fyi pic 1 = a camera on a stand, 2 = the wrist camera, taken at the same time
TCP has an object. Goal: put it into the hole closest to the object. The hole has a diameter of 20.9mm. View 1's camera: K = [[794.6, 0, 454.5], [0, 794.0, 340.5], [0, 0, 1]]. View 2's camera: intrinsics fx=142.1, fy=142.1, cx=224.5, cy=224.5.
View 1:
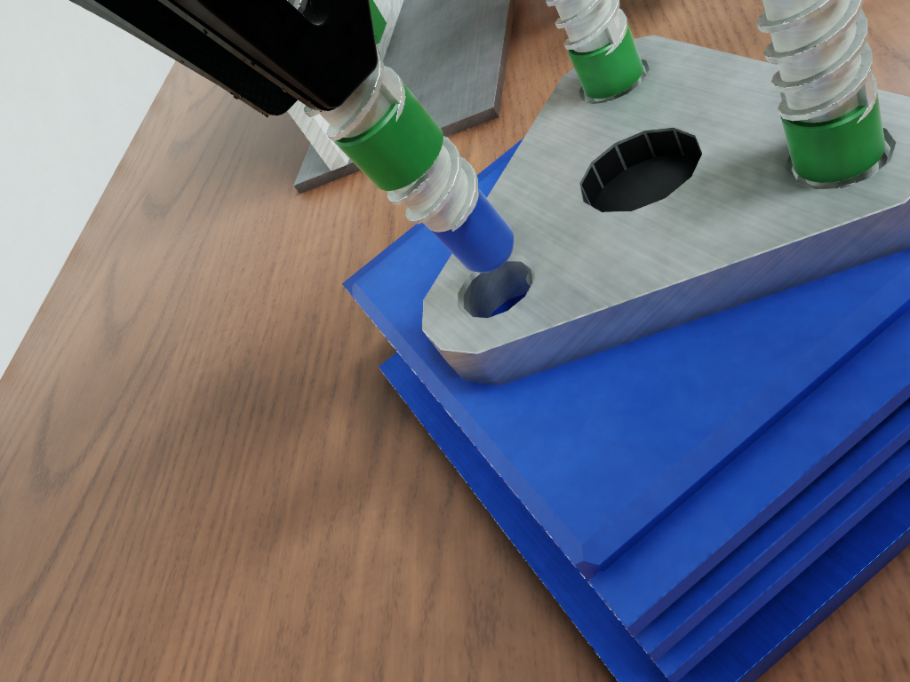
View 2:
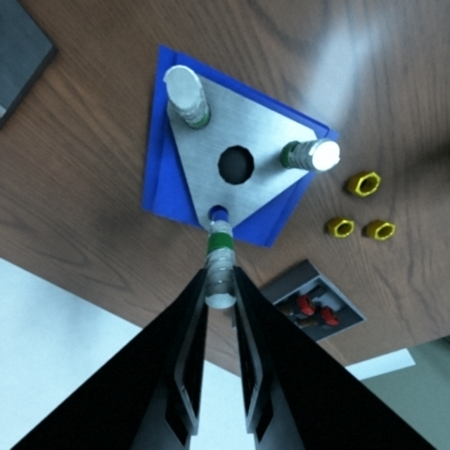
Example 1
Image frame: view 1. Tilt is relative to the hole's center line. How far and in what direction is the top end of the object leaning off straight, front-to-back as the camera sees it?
5° toward the camera

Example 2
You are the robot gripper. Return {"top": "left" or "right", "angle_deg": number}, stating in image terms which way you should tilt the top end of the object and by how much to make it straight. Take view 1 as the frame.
{"top": "right", "angle_deg": 8}

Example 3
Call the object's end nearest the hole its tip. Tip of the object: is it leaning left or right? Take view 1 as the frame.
Right.

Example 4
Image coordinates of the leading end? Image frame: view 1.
(493, 253)

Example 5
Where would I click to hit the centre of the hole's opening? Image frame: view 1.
(495, 286)

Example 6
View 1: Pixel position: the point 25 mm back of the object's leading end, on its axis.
(441, 194)

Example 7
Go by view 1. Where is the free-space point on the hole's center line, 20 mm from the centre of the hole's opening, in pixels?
(462, 234)

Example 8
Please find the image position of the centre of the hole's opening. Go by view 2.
(218, 214)

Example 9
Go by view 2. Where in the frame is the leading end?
(220, 215)

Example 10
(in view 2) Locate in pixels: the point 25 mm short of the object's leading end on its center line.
(220, 230)

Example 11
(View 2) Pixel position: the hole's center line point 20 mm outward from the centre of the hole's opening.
(217, 222)

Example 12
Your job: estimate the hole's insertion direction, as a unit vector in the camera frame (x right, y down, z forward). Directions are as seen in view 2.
[-0.02, -0.44, 0.90]

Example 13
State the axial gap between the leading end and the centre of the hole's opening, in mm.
10.0 mm

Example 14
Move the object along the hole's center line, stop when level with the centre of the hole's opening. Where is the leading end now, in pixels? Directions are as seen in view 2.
(220, 212)

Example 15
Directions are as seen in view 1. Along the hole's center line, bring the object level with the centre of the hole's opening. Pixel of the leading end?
(508, 278)

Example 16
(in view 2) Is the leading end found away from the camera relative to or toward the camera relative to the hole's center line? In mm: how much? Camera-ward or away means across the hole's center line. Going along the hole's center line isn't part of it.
Toward, 3.5 mm
